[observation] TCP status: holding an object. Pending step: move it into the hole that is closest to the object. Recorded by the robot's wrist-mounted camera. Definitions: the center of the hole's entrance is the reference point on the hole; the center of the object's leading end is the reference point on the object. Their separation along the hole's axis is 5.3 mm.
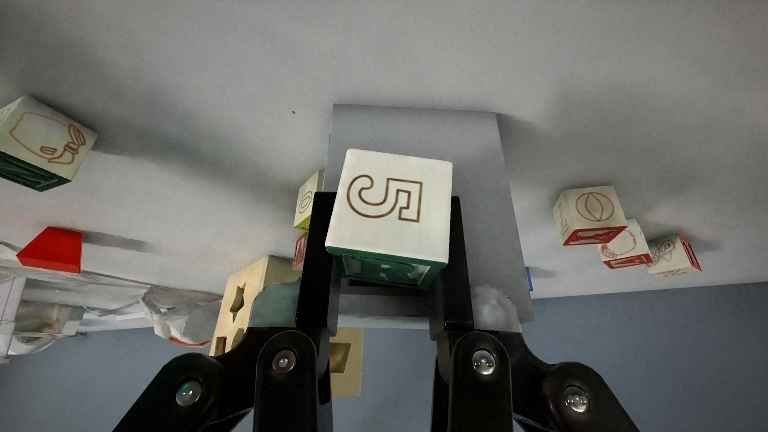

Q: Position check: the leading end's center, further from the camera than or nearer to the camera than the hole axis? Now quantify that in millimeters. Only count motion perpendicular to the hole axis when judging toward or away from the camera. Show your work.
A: Leading end at (387, 241), hole at (392, 245)
Gap along the axis ≈ 5.3 mm
Pushed straight in, it lands at (386, 247)
Its miss has a component of 2.8 px nearer to the camera
Scale that way ≈ 2.56 px/mm
Offset = 2.8 / 2.56 = 1.1 mm
So: nearer, 1.1 mm
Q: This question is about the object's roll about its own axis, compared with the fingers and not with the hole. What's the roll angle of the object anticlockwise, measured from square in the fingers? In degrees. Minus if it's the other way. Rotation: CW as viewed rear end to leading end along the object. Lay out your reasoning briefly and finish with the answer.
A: Across its leading end, its midline runs from (345, 235) to (430, 247)
Square in the fingers, that would run from (344, 240) to (431, 243)
So it's rolled about 7° clockwise
So: -7
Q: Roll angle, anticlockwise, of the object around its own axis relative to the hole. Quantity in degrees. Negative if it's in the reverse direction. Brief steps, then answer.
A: Across its leading end, its midline runs from (345, 235) to (430, 247)
Matched to the hole, that would run from (344, 240) to (431, 243)
So it's rolled about 7° clockwise
So: -7
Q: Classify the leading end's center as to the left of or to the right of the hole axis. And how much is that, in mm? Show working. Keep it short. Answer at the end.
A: Leading end at (387, 241), hole at (392, 245)
Gap along the axis ≈ 5.3 mm
Pushed straight in, it lands at (386, 247)
Its miss has a component of 4.9 px to the left
Scale that way ≈ 2.73 px/mm
Offset = 4.9 / 2.73 = 1.8 mm
So: left, 1.8 mm
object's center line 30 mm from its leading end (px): (393, 200)
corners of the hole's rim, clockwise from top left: (352, 206), (432, 209), (436, 288), (346, 285)
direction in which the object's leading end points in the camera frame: [-0.03, 0.44, 0.90]
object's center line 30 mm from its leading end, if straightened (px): (394, 199)
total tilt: 1°
